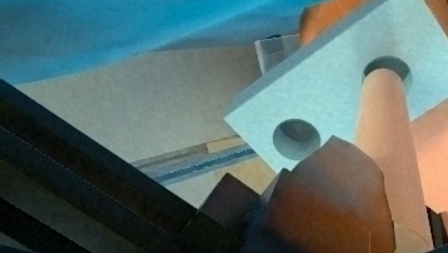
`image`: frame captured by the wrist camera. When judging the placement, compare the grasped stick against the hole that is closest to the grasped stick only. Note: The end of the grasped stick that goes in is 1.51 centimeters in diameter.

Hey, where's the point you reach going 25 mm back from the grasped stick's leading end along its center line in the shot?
[383, 107]

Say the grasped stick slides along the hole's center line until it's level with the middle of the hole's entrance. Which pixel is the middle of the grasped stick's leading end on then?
[382, 85]

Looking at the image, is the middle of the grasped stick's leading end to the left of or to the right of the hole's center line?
left

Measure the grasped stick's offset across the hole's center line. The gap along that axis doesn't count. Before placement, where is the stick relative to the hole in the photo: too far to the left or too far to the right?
It's too far to the left.

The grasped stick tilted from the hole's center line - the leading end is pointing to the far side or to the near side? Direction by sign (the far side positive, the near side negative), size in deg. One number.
10

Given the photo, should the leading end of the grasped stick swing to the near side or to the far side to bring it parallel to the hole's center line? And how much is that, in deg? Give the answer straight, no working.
10° to the near side

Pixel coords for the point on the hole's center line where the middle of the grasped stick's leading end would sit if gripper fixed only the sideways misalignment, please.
[387, 83]

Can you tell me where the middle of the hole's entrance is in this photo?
[387, 80]

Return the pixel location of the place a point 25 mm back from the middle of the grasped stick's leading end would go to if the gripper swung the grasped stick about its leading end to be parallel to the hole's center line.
[384, 119]

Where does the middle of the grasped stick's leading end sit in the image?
[383, 88]

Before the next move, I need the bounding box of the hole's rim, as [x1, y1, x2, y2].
[361, 55, 412, 103]

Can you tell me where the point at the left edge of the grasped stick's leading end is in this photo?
[362, 89]

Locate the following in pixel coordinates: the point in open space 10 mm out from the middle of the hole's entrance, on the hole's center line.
[387, 91]

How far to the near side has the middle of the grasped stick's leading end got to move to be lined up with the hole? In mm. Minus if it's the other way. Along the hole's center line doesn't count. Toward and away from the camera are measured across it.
1.8

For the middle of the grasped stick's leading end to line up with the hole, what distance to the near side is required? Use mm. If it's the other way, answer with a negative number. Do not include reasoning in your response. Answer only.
1.8

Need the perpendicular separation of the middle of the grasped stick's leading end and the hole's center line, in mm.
2.5
